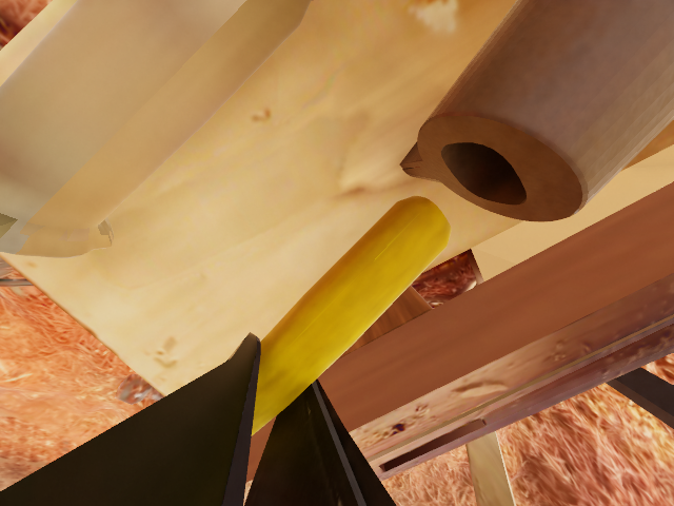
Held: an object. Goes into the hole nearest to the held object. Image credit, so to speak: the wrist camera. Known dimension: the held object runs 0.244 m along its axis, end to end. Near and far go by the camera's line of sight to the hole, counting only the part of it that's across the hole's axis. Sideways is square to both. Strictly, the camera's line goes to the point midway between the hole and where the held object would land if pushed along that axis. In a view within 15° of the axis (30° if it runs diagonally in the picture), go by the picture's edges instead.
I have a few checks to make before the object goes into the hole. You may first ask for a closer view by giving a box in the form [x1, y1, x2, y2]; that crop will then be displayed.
[250, 100, 610, 460]
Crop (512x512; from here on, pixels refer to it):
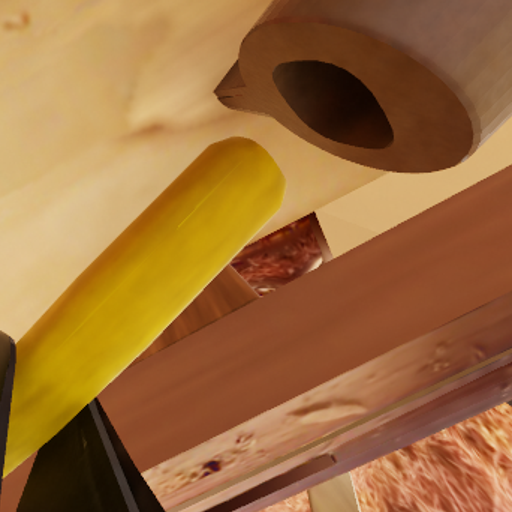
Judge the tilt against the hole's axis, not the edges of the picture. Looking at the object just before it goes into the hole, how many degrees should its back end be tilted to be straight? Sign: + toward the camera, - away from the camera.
-8°
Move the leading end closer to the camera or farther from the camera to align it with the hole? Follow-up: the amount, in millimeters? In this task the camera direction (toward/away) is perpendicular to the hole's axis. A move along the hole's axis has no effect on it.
Closer, 10.0 mm
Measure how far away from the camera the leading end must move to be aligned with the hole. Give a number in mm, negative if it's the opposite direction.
-10.0
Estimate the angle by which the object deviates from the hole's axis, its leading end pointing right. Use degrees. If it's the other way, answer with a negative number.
4
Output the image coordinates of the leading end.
(261, 159)
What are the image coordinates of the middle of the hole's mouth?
(328, 108)
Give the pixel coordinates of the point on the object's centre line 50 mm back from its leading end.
(121, 301)
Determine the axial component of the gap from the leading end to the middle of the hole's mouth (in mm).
12.9 mm
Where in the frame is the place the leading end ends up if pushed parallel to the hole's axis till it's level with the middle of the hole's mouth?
(298, 115)
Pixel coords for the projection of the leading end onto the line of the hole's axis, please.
(282, 160)
